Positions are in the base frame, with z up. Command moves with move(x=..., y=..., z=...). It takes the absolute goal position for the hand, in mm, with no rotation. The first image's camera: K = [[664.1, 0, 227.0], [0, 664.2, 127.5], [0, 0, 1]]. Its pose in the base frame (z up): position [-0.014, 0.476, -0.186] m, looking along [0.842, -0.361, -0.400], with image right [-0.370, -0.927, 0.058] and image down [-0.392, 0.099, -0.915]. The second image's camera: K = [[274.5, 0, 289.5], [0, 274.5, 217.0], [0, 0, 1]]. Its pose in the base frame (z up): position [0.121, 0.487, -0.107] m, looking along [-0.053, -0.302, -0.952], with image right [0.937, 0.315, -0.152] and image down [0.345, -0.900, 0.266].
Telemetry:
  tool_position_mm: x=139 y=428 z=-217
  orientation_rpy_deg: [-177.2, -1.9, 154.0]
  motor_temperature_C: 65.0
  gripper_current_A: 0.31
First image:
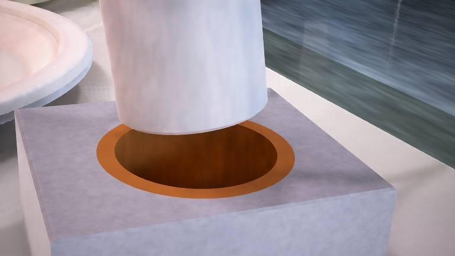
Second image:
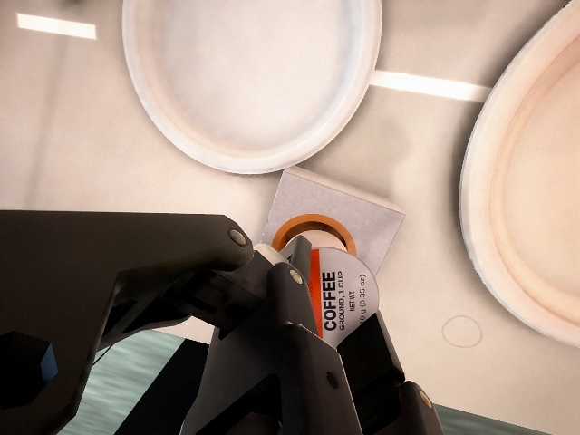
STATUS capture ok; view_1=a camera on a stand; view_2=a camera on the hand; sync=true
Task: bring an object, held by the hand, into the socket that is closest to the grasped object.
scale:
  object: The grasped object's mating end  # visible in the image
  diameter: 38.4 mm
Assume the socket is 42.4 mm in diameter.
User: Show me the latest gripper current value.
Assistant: 0.31 A

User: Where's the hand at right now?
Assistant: x=139 y=428 z=-217

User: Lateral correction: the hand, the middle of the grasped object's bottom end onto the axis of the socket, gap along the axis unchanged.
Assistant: move(x=137, y=427, z=-217)
